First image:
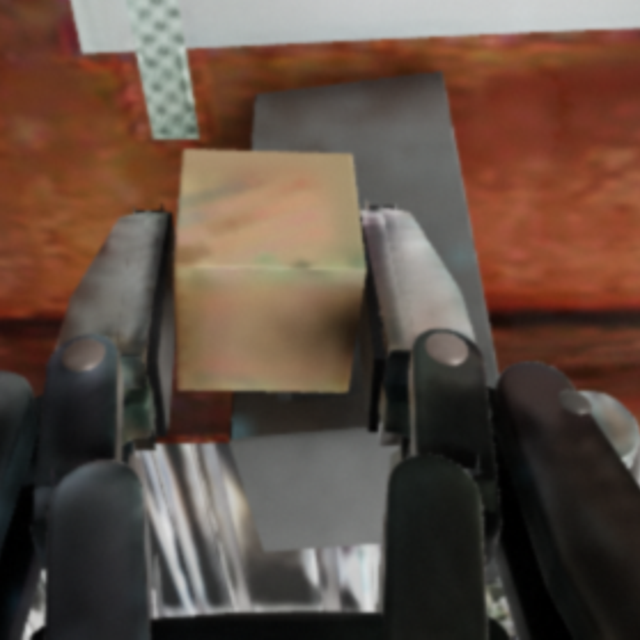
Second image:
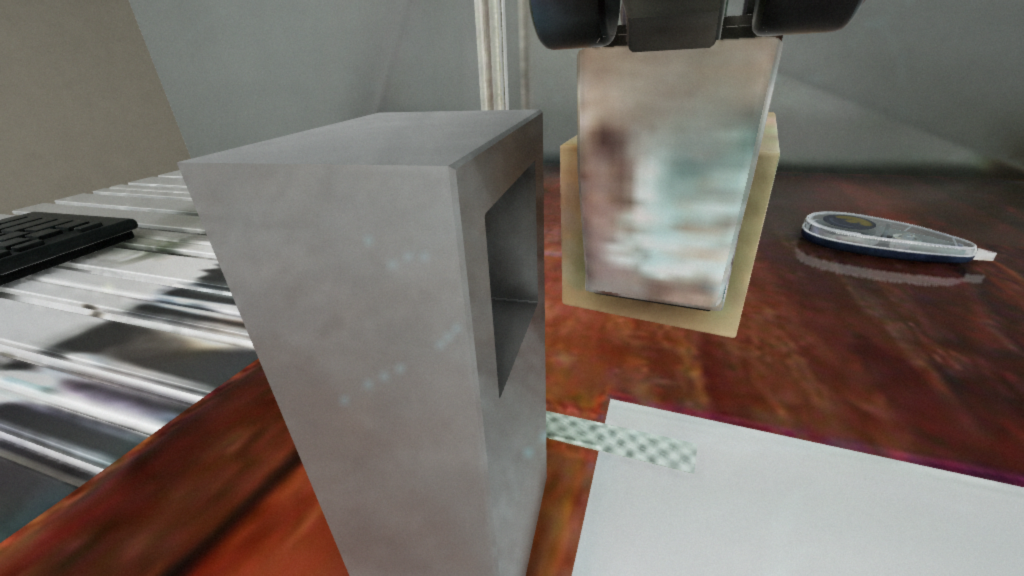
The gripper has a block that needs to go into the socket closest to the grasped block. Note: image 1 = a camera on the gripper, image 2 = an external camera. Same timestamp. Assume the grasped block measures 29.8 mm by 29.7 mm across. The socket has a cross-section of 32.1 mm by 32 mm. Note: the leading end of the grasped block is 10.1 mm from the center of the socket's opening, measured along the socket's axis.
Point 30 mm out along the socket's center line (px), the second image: x=698, y=284
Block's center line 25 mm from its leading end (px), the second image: x=725, y=217
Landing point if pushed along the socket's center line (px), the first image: x=271, y=364
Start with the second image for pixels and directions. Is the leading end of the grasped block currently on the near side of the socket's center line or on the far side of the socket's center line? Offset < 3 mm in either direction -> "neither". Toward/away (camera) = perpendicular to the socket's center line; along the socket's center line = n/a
Far side
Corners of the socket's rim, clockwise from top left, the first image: x=280, y=279, x=435, y=263, x=452, y=385, x=277, y=401
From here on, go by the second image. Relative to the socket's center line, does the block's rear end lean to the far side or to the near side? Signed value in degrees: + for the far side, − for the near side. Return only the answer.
-11
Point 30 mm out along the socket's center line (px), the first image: x=341, y=211
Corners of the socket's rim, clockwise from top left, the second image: x=535, y=159, x=538, y=302, x=499, y=400, x=484, y=214
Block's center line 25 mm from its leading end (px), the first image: x=267, y=227
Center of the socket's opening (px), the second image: x=518, y=270
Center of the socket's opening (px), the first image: x=360, y=328
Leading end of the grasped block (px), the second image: x=587, y=204
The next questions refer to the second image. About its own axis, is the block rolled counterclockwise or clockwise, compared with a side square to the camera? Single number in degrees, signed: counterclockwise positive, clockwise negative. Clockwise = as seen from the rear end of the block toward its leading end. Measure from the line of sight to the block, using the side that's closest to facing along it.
21
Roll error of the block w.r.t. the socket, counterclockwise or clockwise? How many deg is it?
Counterclockwise, 2°
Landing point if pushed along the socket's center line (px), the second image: x=537, y=202
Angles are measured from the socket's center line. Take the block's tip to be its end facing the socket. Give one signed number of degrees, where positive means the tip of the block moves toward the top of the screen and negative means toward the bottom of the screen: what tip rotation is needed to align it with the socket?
-4
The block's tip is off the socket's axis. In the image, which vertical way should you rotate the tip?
Down
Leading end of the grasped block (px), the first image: x=262, y=328
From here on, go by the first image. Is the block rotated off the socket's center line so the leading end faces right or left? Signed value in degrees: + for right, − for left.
-12
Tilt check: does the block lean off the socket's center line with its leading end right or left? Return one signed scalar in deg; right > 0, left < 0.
-12
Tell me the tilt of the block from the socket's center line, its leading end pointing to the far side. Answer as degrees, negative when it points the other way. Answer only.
2
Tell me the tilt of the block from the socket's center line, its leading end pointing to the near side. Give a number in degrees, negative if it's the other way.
-2
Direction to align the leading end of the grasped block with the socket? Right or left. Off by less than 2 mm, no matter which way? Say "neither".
Right
